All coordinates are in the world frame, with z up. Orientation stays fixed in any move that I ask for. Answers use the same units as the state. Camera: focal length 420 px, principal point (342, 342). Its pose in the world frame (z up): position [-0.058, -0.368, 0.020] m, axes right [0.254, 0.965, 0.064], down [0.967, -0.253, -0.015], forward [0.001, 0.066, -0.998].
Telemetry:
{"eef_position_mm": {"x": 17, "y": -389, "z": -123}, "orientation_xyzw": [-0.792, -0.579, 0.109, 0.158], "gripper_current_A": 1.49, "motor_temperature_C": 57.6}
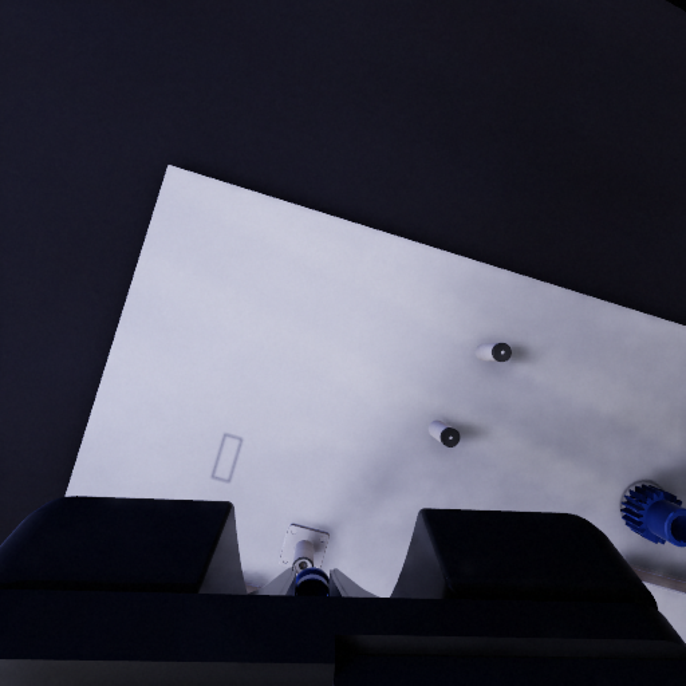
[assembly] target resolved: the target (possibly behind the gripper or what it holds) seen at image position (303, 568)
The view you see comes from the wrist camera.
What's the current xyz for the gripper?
{"x": 17, "y": -389, "z": -123}
